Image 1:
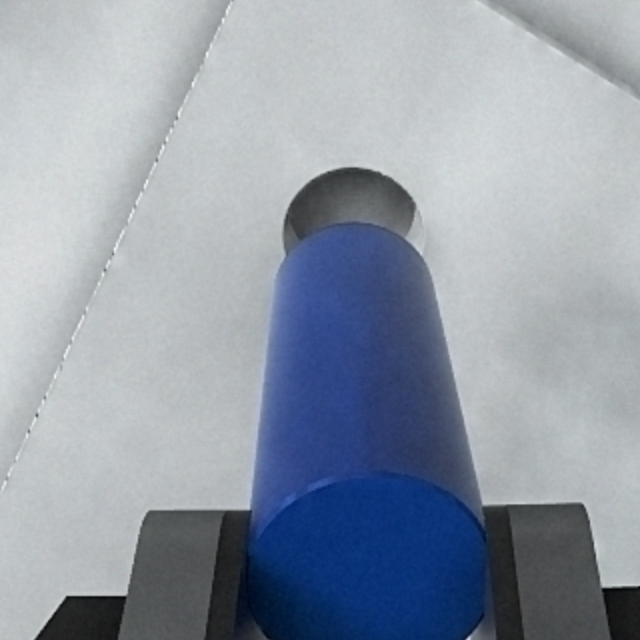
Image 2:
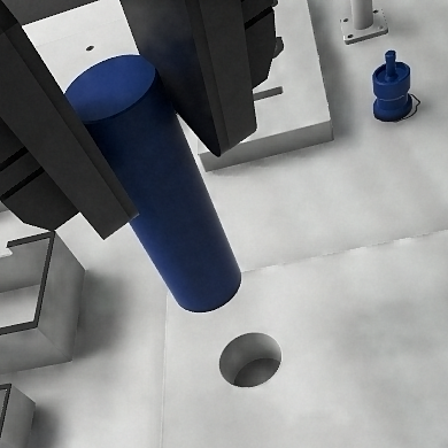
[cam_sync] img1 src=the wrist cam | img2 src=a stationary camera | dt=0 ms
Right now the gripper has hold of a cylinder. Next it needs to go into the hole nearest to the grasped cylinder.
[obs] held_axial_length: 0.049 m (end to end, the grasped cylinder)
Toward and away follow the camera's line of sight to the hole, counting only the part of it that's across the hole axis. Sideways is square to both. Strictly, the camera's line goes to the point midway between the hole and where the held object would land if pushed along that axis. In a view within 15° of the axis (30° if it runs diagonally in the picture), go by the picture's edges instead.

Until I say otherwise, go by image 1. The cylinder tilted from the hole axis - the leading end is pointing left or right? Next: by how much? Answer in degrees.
0 deg
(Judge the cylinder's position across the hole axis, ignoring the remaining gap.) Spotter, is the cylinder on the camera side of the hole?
Yes
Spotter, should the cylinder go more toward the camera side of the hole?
No
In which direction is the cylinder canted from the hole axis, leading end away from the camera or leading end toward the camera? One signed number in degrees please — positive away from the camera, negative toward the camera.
-1
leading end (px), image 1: [354, 298]
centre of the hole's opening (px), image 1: [353, 237]
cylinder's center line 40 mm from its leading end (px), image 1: [366, 508]
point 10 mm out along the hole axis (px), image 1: [355, 264]
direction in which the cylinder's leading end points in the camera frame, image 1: [-0.07, -0.49, 0.87]
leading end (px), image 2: [207, 284]
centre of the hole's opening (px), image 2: [249, 359]
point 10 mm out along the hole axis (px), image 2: [240, 338]
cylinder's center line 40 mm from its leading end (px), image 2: [132, 136]
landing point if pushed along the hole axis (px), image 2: [241, 352]
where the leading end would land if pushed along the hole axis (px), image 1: [348, 211]
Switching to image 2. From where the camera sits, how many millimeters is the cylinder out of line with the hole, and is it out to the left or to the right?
1.1 mm, to the left
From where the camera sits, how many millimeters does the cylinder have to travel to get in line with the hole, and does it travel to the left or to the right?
1.1 mm, to the right
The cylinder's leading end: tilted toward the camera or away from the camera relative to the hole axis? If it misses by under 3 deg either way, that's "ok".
ok
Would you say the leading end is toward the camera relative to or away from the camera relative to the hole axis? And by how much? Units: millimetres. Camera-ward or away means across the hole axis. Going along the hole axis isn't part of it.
away, 3.1 mm
